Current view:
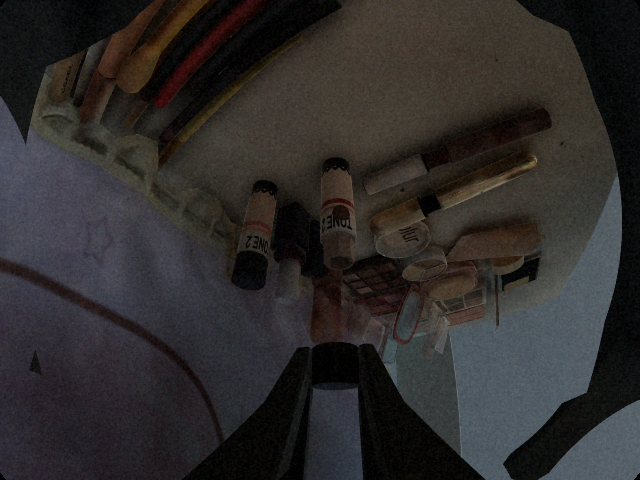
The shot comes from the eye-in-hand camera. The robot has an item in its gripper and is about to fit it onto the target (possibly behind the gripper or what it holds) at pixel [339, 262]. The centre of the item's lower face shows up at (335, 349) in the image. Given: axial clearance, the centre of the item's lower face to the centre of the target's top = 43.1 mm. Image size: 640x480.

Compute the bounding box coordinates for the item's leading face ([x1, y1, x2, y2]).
[311, 341, 359, 355]
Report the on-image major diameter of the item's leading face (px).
48 px
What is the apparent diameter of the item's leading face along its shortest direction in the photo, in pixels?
15 px
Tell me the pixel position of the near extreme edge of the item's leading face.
(334, 341)
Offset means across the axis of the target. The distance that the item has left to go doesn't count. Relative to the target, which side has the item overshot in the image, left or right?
Left
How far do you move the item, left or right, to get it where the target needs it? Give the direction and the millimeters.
2 mm right
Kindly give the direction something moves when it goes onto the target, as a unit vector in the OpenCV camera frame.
[0.01, -0.81, 0.58]
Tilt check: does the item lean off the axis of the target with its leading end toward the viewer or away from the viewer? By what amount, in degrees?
Away, 6°
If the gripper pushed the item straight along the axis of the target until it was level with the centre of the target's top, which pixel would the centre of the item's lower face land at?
(334, 260)
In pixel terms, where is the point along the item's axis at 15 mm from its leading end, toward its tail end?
(335, 384)
